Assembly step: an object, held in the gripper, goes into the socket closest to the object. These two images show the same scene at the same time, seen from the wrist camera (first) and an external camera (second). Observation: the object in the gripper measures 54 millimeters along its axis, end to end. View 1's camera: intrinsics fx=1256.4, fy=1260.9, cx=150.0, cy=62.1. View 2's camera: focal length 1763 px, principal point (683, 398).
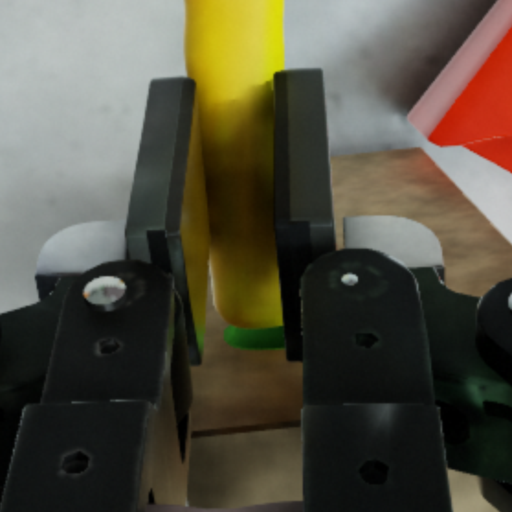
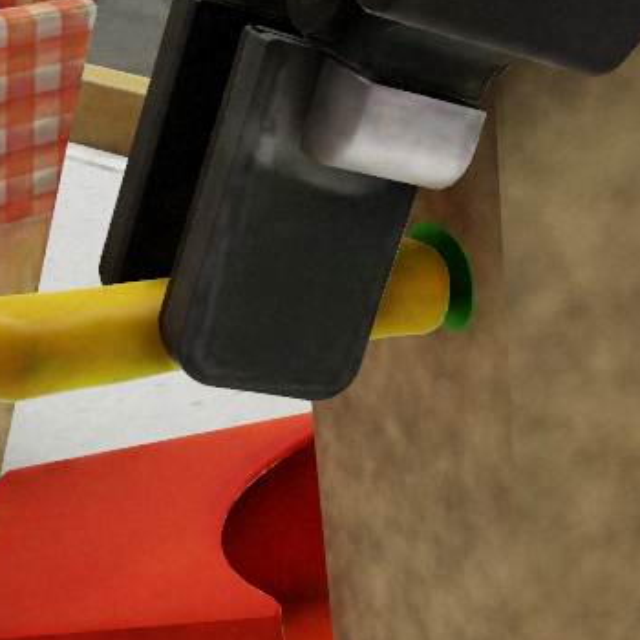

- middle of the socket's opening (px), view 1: (279, 330)
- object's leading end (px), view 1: (262, 318)
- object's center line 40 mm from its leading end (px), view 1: (238, 46)
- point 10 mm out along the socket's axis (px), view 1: (273, 264)
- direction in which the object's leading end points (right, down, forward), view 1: [0.10, 0.97, 0.22]
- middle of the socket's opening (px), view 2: (440, 275)
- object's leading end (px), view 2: (432, 280)
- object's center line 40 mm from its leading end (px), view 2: (105, 330)
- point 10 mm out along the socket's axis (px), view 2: (366, 291)
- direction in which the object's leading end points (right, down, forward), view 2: [0.80, -0.17, 0.58]
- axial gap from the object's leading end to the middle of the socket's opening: 2 mm
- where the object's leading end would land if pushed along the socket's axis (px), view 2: (449, 277)
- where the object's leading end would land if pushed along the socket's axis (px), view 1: (264, 333)

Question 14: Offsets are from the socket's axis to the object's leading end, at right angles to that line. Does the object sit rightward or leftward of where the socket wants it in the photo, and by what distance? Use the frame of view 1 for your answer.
Leftward, 2 mm

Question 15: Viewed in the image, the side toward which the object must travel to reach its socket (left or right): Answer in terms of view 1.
Right

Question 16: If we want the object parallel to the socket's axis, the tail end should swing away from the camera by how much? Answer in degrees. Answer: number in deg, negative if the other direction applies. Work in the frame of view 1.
3

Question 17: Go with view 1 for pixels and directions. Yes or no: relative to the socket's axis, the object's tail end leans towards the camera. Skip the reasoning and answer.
yes

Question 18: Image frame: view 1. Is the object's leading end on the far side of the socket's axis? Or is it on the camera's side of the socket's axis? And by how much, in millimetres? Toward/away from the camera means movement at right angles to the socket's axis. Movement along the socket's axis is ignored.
camera's side, 1 mm

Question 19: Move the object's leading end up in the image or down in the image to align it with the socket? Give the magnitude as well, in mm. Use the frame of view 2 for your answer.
0 mm

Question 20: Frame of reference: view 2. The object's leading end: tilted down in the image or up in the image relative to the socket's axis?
down

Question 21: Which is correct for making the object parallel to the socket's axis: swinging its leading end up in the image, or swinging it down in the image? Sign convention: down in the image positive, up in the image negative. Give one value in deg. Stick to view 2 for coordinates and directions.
-3

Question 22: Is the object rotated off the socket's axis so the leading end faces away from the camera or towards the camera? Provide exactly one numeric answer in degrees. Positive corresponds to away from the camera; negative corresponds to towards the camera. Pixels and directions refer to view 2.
1
